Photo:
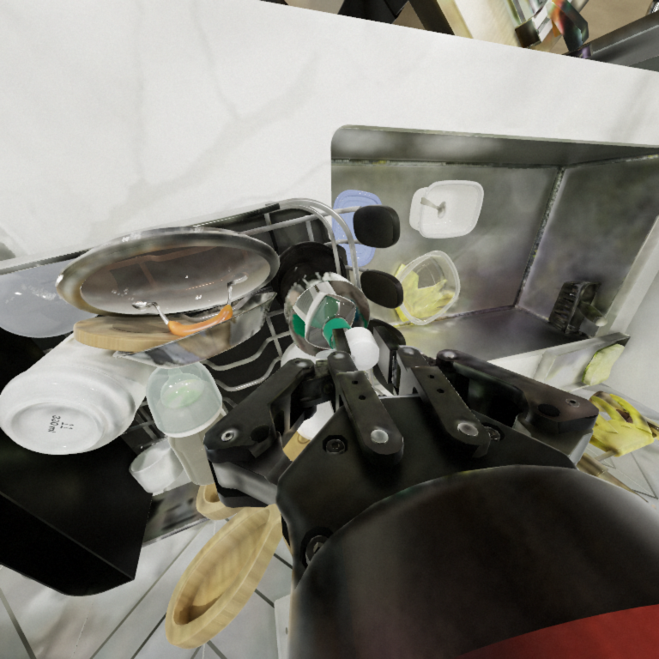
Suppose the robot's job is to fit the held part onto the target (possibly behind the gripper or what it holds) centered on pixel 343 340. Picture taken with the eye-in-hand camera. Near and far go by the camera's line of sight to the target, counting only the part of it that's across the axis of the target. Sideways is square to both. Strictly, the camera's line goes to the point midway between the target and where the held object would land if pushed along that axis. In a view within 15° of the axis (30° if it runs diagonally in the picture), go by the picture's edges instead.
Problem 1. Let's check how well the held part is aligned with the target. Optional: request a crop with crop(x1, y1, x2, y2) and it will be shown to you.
crop(300, 280, 400, 380)
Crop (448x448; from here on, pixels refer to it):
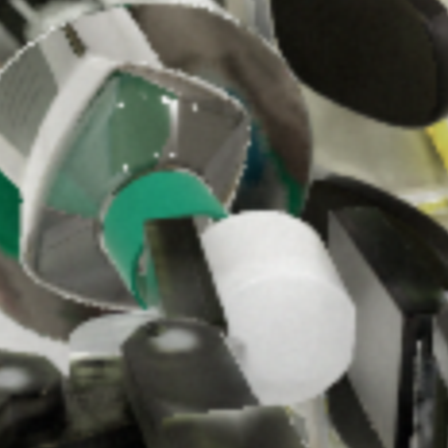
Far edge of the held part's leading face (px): (290, 328)
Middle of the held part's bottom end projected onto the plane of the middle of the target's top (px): (238, 258)
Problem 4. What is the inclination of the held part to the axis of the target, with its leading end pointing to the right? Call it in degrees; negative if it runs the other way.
10
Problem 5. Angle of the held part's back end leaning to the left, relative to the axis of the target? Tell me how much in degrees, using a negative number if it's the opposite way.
10
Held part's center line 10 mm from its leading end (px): (267, 312)
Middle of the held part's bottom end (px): (253, 277)
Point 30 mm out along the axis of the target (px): (267, 373)
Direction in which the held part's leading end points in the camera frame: [-0.10, -0.47, 0.88]
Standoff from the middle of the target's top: 7 mm
